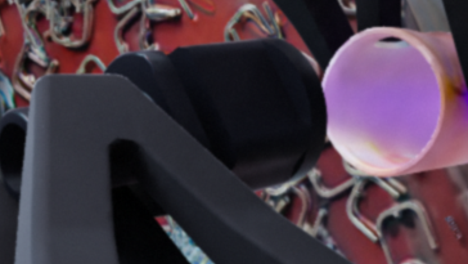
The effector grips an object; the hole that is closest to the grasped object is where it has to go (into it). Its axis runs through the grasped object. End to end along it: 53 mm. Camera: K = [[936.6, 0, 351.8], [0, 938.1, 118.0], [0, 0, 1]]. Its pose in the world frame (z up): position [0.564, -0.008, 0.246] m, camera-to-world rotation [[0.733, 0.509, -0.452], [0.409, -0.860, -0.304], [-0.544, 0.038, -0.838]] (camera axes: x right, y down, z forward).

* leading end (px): (277, 110)
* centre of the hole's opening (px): (379, 102)
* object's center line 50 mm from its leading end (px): (33, 155)
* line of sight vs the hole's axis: 31 degrees
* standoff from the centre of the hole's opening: 27.6 mm
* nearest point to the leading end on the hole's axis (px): (301, 105)
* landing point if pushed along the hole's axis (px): (356, 106)
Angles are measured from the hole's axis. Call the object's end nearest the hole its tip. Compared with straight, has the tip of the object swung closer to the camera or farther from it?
closer
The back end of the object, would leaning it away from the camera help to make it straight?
No
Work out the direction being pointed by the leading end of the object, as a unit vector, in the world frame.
[0.08, 0.16, -0.98]
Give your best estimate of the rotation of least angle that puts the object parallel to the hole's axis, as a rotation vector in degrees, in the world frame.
[-9, 4, 0]
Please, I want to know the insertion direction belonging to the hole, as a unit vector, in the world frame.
[0.00, 0.00, -1.00]
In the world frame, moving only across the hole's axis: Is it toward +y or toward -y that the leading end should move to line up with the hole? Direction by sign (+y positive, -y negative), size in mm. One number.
3.6
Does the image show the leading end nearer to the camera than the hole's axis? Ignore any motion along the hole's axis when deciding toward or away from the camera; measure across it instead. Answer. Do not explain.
no
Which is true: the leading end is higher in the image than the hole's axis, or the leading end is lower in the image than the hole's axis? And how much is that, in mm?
lower, 0.6 mm
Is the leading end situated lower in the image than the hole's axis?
yes
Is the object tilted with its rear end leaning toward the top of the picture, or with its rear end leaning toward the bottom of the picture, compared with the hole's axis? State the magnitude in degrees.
down, 6 degrees
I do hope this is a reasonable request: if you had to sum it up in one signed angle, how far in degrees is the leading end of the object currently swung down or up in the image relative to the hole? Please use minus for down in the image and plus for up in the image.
+6°
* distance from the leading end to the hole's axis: 5.7 mm
